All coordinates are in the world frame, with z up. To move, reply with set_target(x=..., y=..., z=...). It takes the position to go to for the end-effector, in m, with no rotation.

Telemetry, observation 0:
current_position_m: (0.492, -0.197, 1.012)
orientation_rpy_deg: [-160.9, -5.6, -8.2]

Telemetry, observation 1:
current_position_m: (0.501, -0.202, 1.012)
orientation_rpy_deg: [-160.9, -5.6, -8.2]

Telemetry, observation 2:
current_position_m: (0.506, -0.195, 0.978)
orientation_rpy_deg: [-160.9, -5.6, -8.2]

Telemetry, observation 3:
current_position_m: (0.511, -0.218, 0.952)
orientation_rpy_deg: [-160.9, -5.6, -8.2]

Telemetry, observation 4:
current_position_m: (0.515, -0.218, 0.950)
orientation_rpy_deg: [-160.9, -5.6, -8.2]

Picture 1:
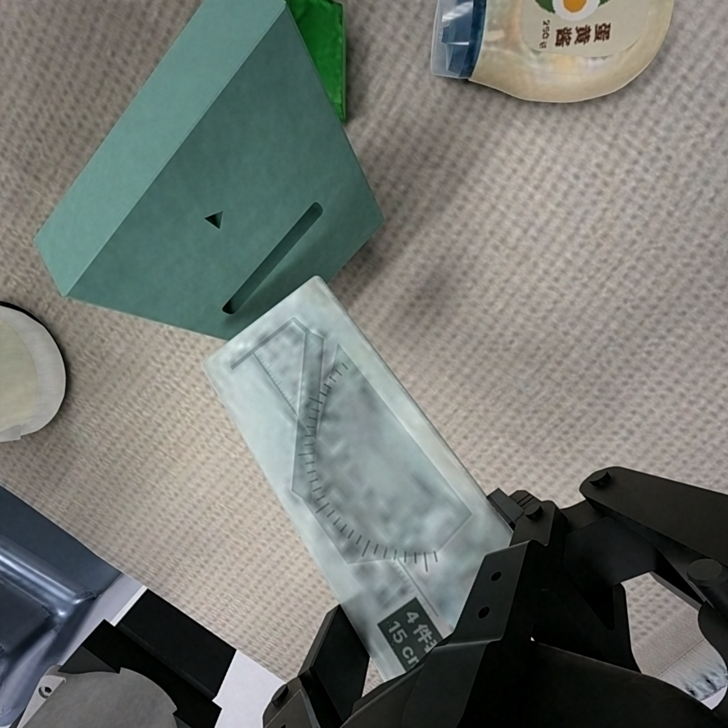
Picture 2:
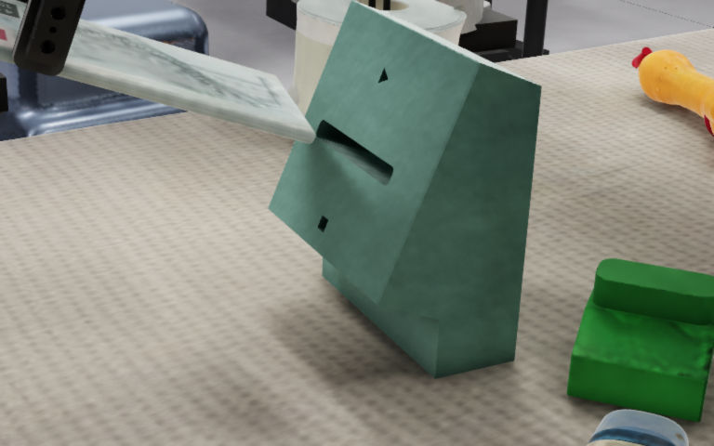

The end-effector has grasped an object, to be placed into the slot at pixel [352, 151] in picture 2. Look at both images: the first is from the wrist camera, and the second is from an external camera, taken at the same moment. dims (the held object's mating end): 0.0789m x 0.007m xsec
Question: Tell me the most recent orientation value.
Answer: [-160.9, -5.6, -8.2]
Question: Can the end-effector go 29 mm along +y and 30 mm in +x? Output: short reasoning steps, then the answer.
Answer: Now at (0.515, -0.218, 0.950)
Move by (0.030, 0.029, 0.000)
x: 0.515 + 0.030 = 0.545
y: -0.218 + 0.029 = -0.189
z: 0.950 + 0.000 = 0.950
Answer: set_target(x=0.545, y=-0.189, z=0.950)
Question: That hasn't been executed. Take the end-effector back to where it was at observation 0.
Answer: set_target(x=0.492, y=-0.197, z=1.012)
